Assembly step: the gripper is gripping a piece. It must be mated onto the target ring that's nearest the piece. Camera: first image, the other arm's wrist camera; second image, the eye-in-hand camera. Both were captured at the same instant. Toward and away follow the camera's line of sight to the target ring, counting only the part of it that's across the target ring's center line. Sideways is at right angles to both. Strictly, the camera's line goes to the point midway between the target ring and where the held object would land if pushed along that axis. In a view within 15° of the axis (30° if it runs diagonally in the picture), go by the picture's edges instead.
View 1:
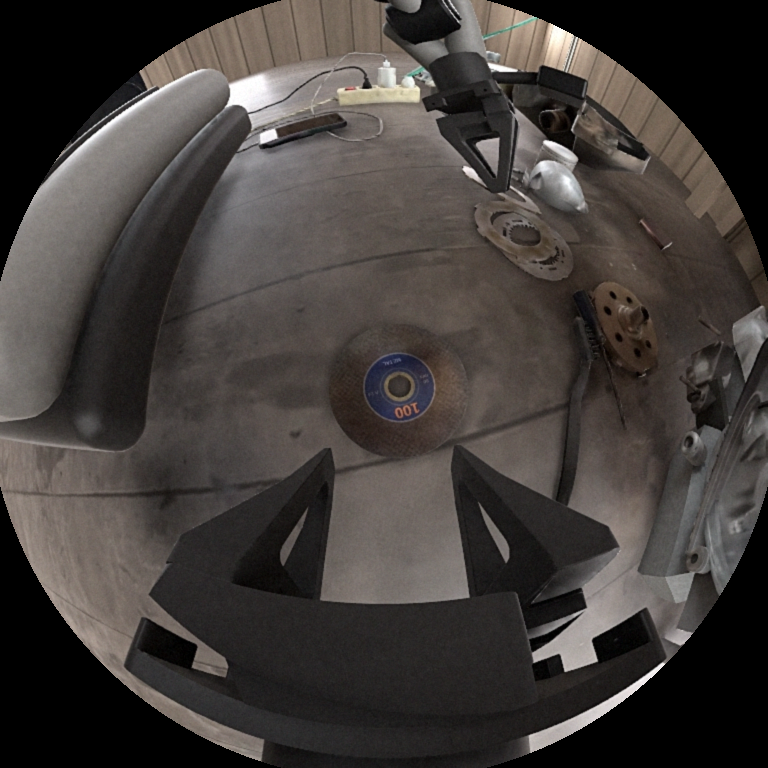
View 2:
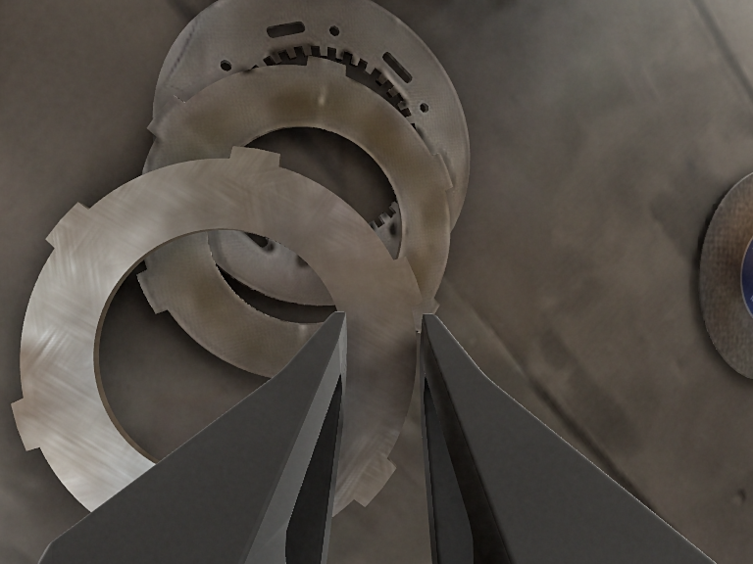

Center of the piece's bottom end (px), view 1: (501, 189)
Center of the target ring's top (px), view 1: (516, 226)
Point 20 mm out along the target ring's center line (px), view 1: (522, 213)
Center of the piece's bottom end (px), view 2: (222, 351)
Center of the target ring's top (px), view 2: (309, 226)
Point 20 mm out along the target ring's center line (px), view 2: (324, 221)
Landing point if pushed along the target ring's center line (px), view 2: (219, 338)
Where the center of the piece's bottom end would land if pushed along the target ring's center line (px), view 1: (496, 203)
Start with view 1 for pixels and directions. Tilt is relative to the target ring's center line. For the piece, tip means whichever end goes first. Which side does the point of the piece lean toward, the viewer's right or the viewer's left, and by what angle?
The viewer's left, 7°
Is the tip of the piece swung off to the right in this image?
No.
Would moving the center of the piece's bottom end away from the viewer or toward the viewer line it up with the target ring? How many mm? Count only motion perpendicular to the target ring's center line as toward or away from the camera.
Toward, 29.0 mm
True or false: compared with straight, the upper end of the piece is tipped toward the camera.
False
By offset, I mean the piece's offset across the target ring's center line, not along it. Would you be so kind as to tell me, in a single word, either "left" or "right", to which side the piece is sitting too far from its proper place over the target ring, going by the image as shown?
left
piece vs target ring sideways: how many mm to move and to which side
31.0 mm, right
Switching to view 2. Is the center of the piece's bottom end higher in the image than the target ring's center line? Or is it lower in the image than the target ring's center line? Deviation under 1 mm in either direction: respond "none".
Lower
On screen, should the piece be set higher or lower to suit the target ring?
higher
